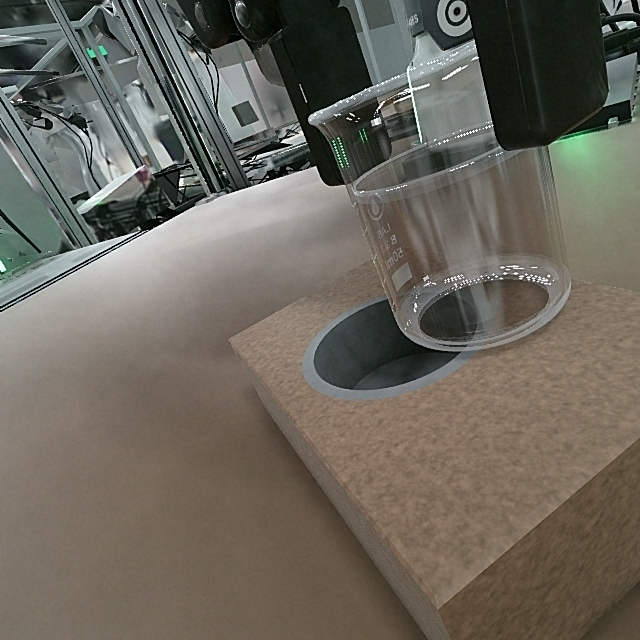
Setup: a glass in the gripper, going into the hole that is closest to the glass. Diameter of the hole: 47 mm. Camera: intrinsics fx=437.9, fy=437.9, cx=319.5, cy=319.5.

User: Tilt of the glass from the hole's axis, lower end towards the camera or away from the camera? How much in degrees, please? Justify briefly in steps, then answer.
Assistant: Lower end at (480, 310)
50 mm back along its center line: (427, 119)
If it were straight, that would be at (433, 116)
The difference has a component of 0.6 px away from the camera
At about 0.71 px/mm, that's 0.6 / 0.71 = 0.8 mm
Its rear end leans asin(0.8 / 50) = 1° that way, so its lower end points towards the camera
Answer: 1 degree towards
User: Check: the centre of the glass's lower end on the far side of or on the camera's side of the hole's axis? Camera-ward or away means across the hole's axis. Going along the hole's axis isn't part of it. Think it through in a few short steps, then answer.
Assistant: Lower end at (480, 310), hole at (390, 335)
Gap along the axis ≈ 0.8 mm
Pushed straight in, it lands at (481, 313)
Its miss has a component of 2.9 px towards the camera
Scale that way ≈ 1.85 px/mm
Offset = 2.9 / 1.85 = 1.6 mm
Answer: camera's side
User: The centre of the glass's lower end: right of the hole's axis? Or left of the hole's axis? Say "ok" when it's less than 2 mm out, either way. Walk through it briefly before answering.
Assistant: Lower end at (480, 310), hole at (390, 335)
Gap along the axis ≈ 0.8 mm
Pushed straight in, it lands at (481, 313)
Its miss has a component of 93.3 px right
Scale that way ≈ 3.75 px/mm
Offset = 93.3 / 3.75 = 24.9 mm
Answer: right
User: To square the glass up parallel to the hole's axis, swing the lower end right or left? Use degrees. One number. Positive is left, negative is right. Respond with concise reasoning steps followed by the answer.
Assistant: Lower end at (480, 310)
50 mm back along its center line: (427, 119)
If it were straight, that would be at (433, 116)
The difference has a component of 6.5 px left
At about 4.87 px/mm, that's 6.5 / 4.87 = 1.3 mm
Its rear end leans asin(1.3 / 50) = 1° that way, so its lower end points right
Answer: 1
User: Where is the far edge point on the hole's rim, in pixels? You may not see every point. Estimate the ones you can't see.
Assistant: (386, 299)
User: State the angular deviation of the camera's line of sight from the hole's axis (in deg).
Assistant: 60
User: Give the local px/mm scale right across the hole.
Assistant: 3.6
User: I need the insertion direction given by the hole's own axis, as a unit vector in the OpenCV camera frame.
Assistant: [0.36, 0.83, 0.42]
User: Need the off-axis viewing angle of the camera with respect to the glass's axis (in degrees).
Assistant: 61
